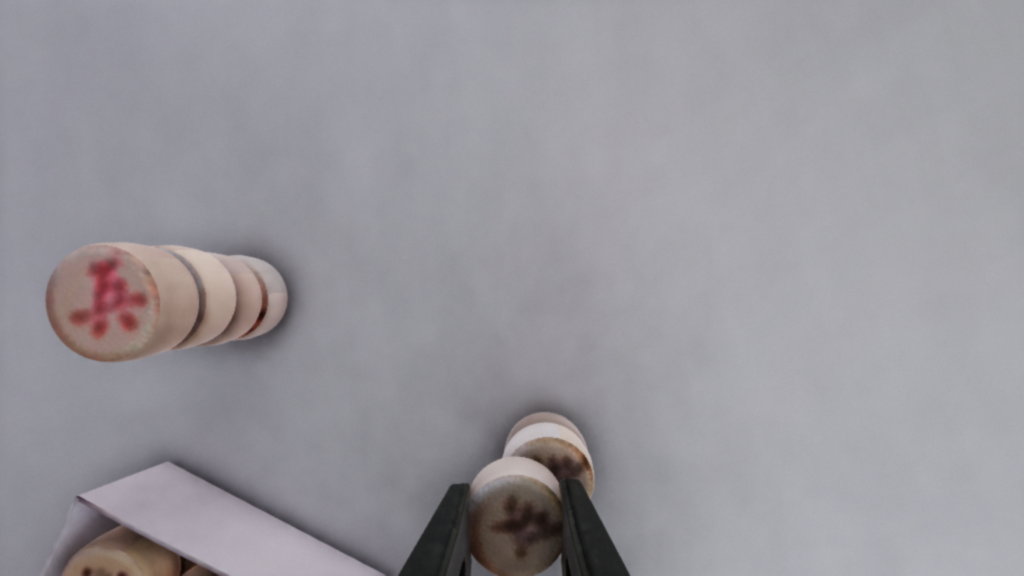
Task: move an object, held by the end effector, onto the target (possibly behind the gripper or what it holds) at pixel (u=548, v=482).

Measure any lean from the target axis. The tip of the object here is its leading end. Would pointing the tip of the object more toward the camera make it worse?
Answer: No

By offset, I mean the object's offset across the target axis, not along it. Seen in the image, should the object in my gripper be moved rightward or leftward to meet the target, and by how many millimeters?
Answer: Rightward, 9.1 mm

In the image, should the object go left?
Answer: No

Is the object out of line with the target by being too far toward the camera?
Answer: No

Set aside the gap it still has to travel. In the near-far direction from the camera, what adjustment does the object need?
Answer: Move it nearer the camera.
